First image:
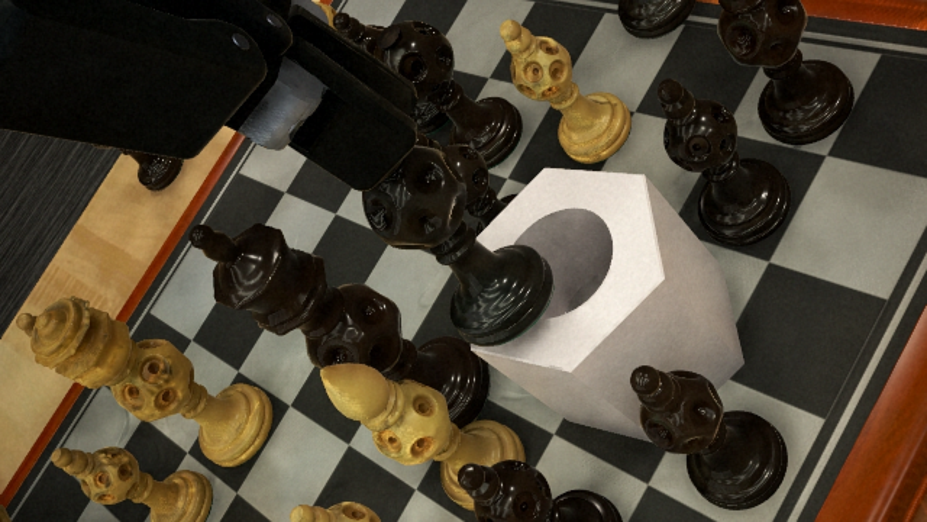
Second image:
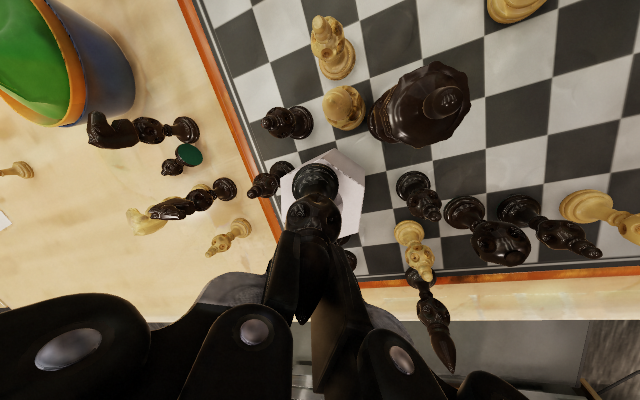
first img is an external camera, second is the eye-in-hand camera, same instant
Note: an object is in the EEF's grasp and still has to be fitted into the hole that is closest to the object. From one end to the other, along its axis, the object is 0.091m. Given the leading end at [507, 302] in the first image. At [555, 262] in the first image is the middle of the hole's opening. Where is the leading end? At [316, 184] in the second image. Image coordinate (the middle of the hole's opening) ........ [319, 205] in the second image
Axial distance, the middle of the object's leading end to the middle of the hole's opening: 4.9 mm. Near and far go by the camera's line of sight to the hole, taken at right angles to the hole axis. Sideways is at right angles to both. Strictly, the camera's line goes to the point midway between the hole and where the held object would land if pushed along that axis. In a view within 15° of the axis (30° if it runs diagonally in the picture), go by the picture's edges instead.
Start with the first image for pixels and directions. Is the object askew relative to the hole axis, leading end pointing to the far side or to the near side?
near side
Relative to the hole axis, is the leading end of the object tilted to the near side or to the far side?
near side
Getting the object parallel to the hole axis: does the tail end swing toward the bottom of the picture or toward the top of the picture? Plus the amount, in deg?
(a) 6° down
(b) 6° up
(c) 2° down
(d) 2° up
a
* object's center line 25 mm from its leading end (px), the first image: [458, 248]
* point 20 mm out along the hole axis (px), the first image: [520, 229]
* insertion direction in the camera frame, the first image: [0.54, 0.45, 0.71]
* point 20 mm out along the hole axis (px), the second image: [312, 218]
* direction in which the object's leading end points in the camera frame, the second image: [0.01, -0.47, 0.89]
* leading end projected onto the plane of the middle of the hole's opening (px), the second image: [317, 182]
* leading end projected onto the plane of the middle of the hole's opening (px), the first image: [516, 310]
